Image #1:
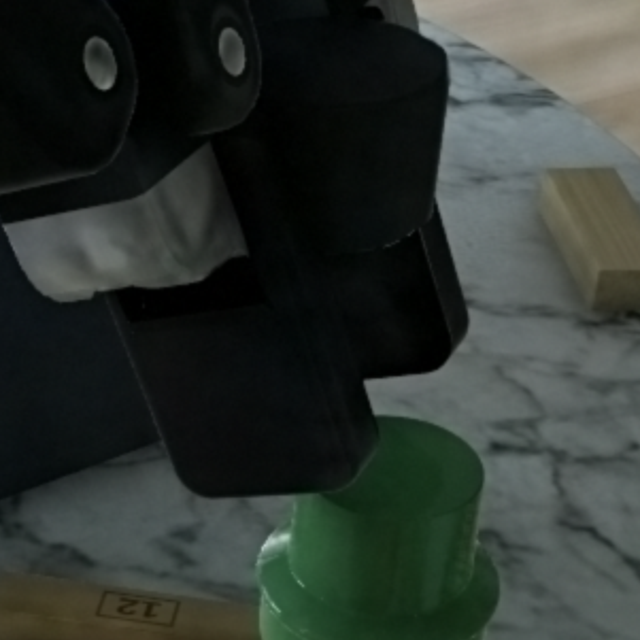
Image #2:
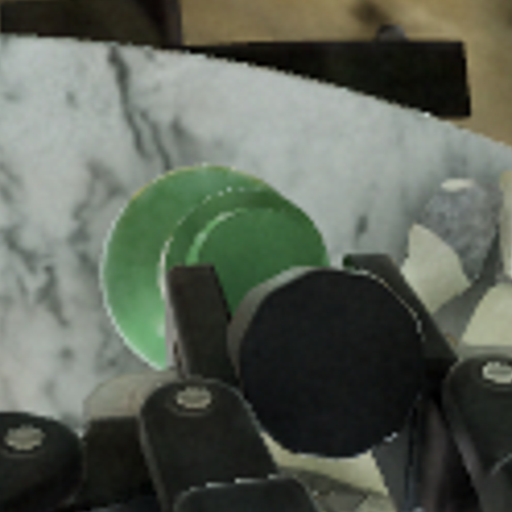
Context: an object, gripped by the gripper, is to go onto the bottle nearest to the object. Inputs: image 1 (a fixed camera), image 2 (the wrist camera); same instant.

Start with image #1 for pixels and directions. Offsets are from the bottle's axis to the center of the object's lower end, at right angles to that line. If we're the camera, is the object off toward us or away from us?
away from us
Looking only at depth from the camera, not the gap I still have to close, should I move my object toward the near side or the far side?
Toward the near side.
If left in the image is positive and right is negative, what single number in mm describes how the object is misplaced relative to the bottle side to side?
+10.4 mm
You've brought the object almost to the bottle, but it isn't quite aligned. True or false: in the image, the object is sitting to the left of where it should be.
True
